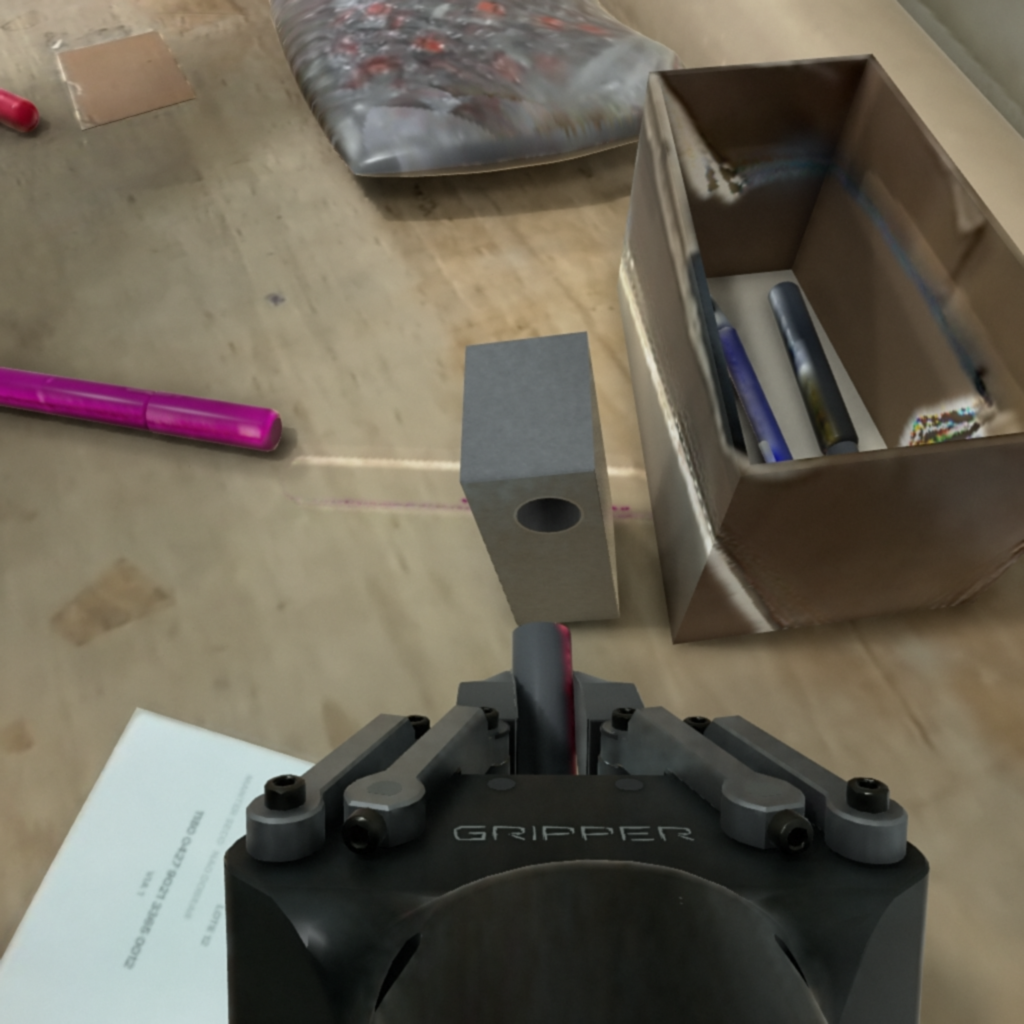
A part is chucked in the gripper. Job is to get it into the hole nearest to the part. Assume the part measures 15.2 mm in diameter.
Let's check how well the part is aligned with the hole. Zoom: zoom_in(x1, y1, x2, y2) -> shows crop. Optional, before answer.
zoom_in(310, 420, 730, 840)
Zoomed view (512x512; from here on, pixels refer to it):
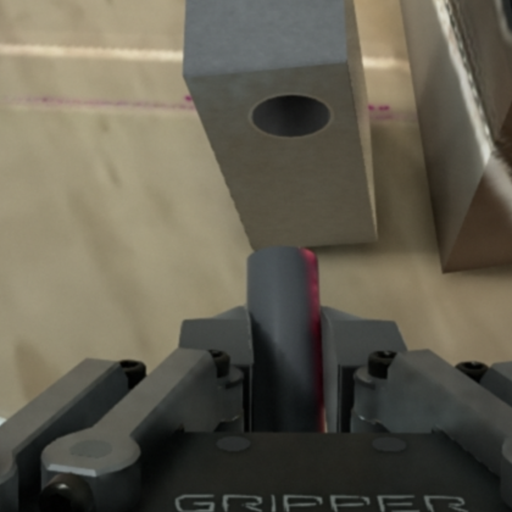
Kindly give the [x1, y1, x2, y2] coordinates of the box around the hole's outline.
[251, 94, 330, 137]
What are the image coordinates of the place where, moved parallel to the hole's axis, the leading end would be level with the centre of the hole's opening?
[280, 116]
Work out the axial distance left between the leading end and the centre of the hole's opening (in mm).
36
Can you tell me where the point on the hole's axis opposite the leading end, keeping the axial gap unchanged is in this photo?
[294, 261]
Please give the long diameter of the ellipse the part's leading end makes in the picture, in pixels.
73
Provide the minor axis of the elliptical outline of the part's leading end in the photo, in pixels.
32
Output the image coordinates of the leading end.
[282, 262]
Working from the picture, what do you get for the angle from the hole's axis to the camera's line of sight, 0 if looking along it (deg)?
58
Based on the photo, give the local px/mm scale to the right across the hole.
4.3
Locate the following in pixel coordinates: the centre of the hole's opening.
[291, 116]
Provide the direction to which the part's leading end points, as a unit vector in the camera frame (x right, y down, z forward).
[0.00, -0.83, 0.55]
